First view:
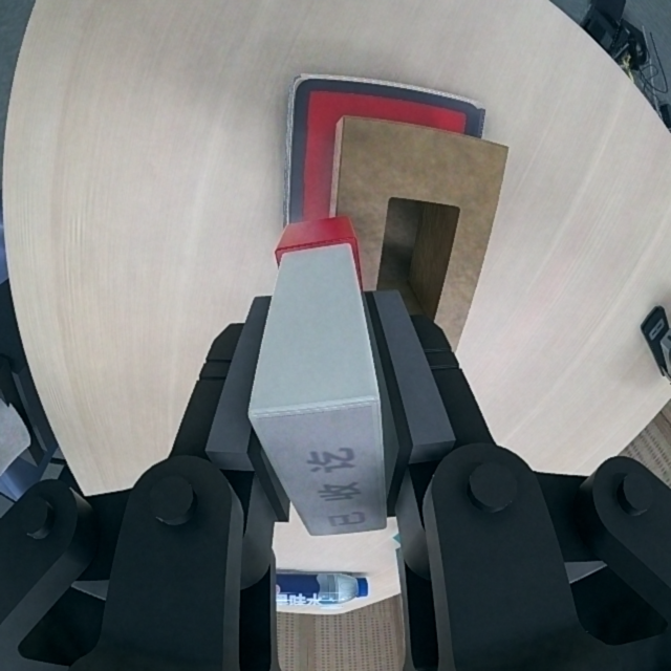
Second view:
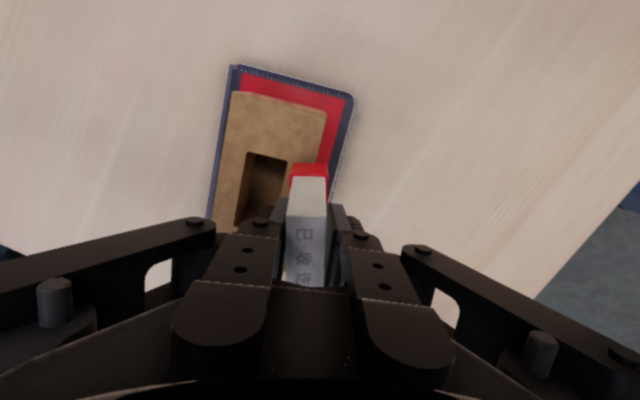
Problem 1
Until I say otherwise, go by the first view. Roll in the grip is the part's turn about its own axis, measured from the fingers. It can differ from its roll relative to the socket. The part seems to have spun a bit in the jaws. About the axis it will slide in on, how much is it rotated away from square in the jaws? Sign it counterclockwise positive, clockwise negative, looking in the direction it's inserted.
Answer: 6°
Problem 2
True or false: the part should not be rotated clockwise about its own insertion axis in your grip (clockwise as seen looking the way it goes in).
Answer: False
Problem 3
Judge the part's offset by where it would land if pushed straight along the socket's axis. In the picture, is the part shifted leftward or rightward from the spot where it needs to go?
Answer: It's shifted leftward.
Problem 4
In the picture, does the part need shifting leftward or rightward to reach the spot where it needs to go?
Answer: It needs shifting rightward.
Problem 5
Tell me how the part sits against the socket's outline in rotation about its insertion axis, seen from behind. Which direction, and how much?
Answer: Counterclockwise, 12 degrees
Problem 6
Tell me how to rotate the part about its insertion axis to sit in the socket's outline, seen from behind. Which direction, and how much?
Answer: Clockwise, 12 degrees
